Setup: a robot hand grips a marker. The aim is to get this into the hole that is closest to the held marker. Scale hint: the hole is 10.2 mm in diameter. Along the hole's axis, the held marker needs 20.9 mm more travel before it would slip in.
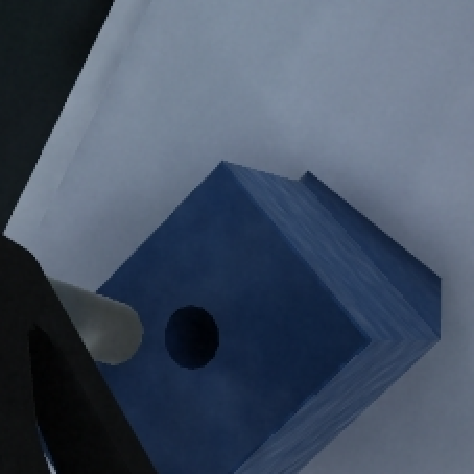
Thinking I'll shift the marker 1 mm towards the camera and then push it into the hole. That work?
Not yet. Tilt the marker's back end 8 degrees down in the image and 2 degrees away from the camera, pivoting on its leading end. Then make that move, and push it straight in.

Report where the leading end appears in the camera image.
(118, 334)

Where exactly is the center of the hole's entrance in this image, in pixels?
(191, 337)

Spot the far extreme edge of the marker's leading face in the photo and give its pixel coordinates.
(91, 334)

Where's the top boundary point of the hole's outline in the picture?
(190, 305)

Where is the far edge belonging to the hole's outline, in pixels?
(164, 337)

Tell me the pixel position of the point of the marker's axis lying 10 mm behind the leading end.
(84, 323)

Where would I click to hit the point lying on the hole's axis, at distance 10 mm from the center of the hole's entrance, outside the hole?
(161, 337)

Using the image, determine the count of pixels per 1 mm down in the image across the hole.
6.3

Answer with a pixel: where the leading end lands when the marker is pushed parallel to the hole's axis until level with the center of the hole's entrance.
(183, 334)
